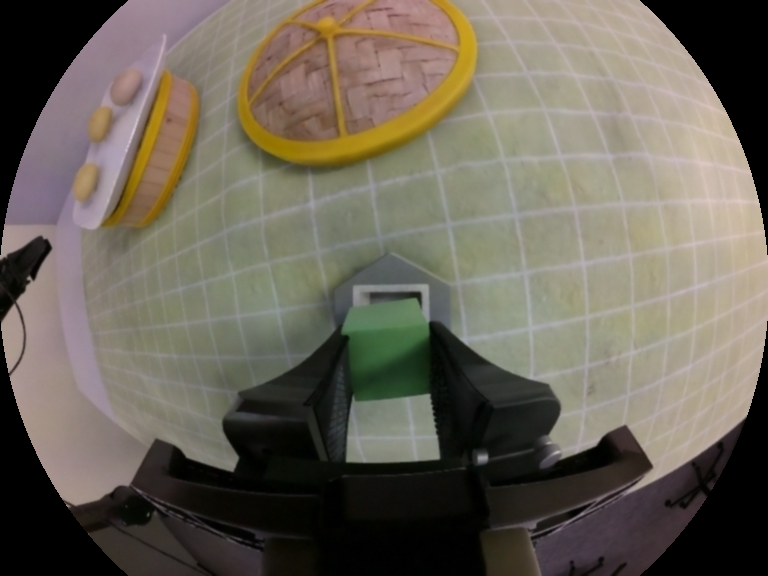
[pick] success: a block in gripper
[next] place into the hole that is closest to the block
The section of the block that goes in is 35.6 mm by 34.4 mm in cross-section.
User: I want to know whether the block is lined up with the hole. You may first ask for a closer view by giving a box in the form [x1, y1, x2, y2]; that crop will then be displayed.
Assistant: [330, 250, 460, 380]
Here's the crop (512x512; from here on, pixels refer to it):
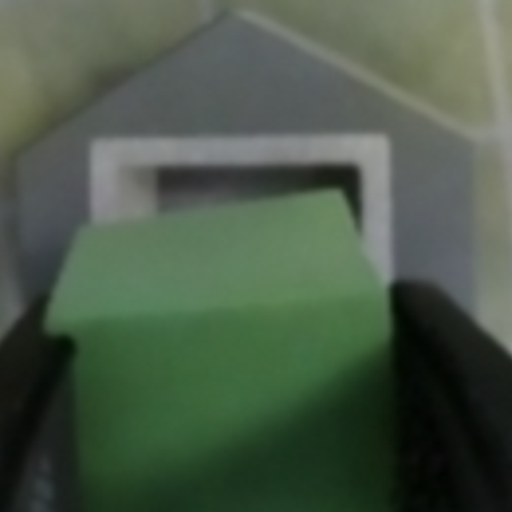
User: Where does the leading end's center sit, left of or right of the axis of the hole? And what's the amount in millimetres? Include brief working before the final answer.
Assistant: Leading end at (225, 326), hole at (238, 285)
Gap along the axis ≈ 16.3 mm
Pushed straight in, it lands at (248, 297)
Its miss has a component of 9.9 px right
Scale that way ≈ 6.61 px/mm
Offset = 9.9 / 6.61 = 1.5 mm
Answer: 1.5 mm right
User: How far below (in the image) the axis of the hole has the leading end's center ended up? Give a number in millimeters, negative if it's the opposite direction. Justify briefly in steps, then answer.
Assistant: Leading end at (225, 326), hole at (238, 285)
Gap along the axis ≈ 16.3 mm
Pushed straight in, it lands at (248, 297)
Its miss has a component of 12.0 px down in the image
Scale that way ≈ 6.53 px/mm
Offset = 12.0 / 6.53 = 1.8 mm
Answer: 1.8
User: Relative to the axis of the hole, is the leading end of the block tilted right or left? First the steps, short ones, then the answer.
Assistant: Leading end at (225, 326)
30 mm back along its center line: (233, 433)
If it were straight, that would be at (165, 398)
The difference has a component of 65.4 px right
At about 9.13 px/mm, that's 65.4 / 9.13 = 7.2 mm
Its tail end leans asin(7.2 / 30) = 14° that way, so its leading end points left
Answer: Left
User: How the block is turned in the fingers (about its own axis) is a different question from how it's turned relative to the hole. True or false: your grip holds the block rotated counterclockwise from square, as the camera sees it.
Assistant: True
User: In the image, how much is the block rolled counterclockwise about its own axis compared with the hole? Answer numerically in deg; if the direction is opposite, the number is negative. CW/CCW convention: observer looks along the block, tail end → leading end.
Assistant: 5
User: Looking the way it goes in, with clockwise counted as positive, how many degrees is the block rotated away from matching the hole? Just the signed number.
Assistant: -5
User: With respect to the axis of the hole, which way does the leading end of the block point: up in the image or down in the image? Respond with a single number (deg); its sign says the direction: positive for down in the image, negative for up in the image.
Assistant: -7
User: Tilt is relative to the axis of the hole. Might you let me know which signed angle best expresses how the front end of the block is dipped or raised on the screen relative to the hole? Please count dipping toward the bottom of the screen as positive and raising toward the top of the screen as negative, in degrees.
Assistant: -7°
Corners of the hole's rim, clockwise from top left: (111, 165), (362, 161), (365, 403), (124, 396)
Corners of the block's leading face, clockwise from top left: (73, 222), (342, 185), (366, 417), (117, 450)
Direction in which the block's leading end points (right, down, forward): [-0.02, -0.23, 0.97]
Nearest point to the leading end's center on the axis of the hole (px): (214, 312)
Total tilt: 16 degrees
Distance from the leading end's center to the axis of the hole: 2.4 mm
